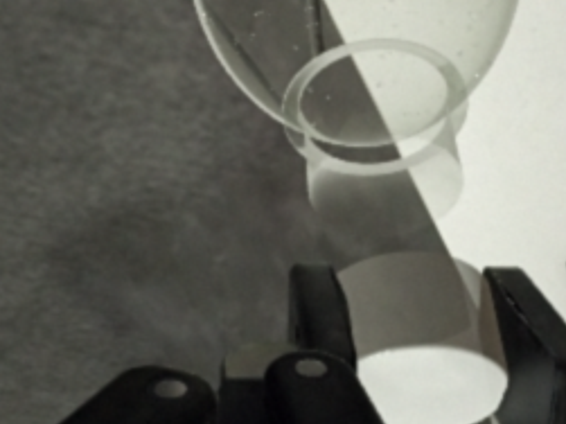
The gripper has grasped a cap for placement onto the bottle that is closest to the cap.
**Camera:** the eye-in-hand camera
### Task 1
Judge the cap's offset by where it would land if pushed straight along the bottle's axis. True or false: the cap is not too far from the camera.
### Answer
False

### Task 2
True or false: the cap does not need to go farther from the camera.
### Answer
True

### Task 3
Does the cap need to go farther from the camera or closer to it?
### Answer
Closer to the camera, by 19.6 mm.
